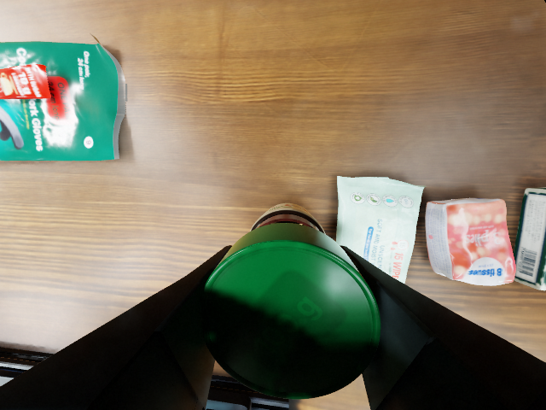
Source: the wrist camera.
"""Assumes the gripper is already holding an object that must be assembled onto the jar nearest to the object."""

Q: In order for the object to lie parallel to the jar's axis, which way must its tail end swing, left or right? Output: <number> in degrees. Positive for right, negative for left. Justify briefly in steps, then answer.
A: Leading end at [285, 289]
20 mm back along its center line: [284, 326]
If it were straight, that would be at [284, 323]
The difference has a component of 0.6 px right
At about 2.75 px/mm, that's 0.6 / 2.75 = 0.2 mm
Its tail end leans asin(0.2 / 20) = 1° that way, so its leading end points left
So: -1

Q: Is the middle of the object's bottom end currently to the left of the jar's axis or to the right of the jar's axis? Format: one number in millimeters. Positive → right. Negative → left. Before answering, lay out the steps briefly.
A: Leading end at [285, 289], jar at [285, 261]
Gap along the axis ≈ 29.5 mm
Pushed straight on, it lands at [286, 262]
Its miss has a component of 1.0 px right
Scale that way ≈ 1.5 px/mm
Offset = 1.0 / 1.5 = 0.7 mm
So: 0.7

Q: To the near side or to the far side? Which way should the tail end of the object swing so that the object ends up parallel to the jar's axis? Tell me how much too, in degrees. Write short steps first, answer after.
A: If it were straight, the object would be seen about 33° from end-on
It's seen about 37° from end-on
Its tail end leans 37 - 33 = 4° to the far side, so its leading end points to the near side
So: 4 deg to the near side

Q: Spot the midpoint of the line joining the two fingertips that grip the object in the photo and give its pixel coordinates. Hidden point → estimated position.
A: [284, 254]

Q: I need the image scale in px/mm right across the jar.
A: 1.5

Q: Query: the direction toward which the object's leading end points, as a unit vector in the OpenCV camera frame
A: [0.10, -0.16, 0.98]

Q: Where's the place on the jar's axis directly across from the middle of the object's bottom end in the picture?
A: [284, 288]
